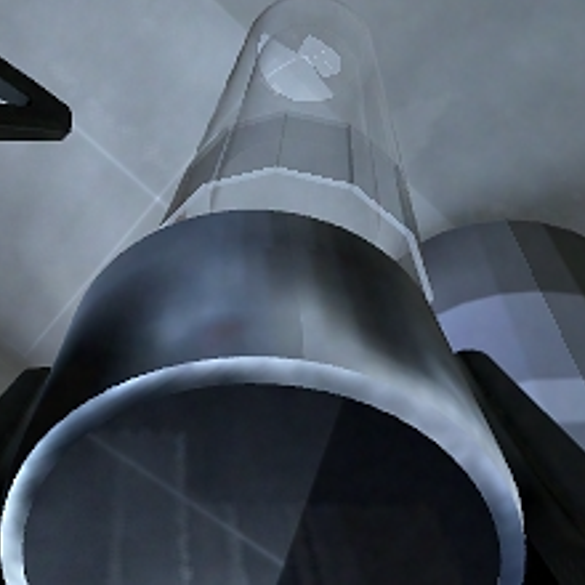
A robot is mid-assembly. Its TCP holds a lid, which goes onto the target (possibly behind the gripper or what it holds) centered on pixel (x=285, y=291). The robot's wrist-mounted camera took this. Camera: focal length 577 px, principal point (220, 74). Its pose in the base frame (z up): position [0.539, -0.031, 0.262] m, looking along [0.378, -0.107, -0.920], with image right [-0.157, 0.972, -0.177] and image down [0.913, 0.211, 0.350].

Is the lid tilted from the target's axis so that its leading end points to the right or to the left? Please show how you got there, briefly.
Leading end at (253, 379)
30 mm back along its center line: (257, 568)
If it were straight, that would be at (223, 578)
The difference has a component of 32.9 px to the right
At about 8.1 px/mm, that's 32.9 / 8.1 = 4.1 mm
Its back end leans asin(4.1 / 30) = 8° that way, so its leading end points to the left
Final answer: left
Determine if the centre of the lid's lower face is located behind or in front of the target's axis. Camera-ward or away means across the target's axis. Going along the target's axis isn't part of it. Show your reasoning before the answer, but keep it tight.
Leading end at (253, 379), target at (285, 291)
Gap along the axis ≈ 24.9 mm
Pushed straight on, it lands at (267, 282)
Its miss has a component of 5.3 px toward the viewer
Scale that way ≈ 3.73 px/mm
Offset = 5.3 / 3.73 = 1.4 mm
Final answer: in front
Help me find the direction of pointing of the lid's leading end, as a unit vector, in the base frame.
[0.11, -0.13, -0.99]
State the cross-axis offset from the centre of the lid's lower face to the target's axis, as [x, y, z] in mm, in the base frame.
[1.0, 4.0, 0.0]
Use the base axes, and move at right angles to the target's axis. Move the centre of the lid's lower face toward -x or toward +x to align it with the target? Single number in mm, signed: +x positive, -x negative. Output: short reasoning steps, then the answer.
Move to the right ≈ 3.8 mm, along [-0.09, 1.00, 0.00]
Move away from the viewer ≈ 1.4 mm, along [1.00, 0.09, 0.00]
x: 3.8 × -0.09 + 1.4 × 1.0 = 1.1 mm
Final answer: 1.1
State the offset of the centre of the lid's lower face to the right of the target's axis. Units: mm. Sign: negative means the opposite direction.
-3.8
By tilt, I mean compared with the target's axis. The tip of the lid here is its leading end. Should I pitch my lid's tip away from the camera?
No.
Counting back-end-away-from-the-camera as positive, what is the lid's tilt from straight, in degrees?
-6 degrees
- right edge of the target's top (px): (429, 317)
